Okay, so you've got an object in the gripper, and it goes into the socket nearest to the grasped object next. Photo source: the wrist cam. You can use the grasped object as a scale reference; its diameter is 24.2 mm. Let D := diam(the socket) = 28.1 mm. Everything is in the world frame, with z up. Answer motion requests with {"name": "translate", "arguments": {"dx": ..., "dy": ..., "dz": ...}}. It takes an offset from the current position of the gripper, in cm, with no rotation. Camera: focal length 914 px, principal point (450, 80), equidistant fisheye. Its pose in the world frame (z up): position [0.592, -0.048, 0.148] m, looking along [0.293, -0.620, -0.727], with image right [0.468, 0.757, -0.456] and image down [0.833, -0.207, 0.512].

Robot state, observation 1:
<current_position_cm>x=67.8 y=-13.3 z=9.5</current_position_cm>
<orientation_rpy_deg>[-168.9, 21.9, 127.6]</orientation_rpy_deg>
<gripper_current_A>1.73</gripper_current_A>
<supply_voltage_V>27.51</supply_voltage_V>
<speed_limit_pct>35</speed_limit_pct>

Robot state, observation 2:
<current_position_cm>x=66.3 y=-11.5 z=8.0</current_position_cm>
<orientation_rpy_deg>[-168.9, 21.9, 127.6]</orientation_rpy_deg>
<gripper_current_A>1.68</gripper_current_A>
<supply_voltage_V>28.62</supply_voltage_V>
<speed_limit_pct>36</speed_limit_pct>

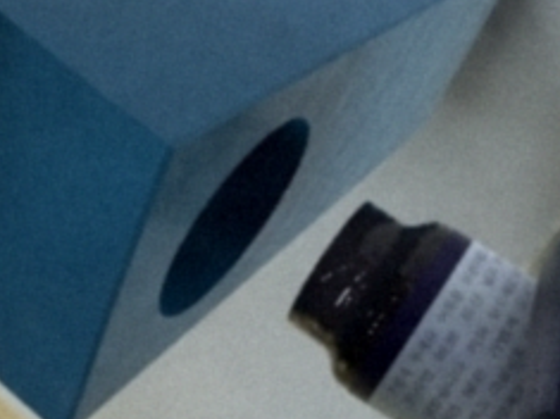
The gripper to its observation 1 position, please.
{"name": "translate", "arguments": {"dx": 1.5, "dy": -1.8, "dz": 1.5}}
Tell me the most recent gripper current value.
1.68 A
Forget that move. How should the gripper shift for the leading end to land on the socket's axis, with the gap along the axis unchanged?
{"name": "translate", "arguments": {"dx": -0.4, "dy": 0.6, "dz": 0.7}}
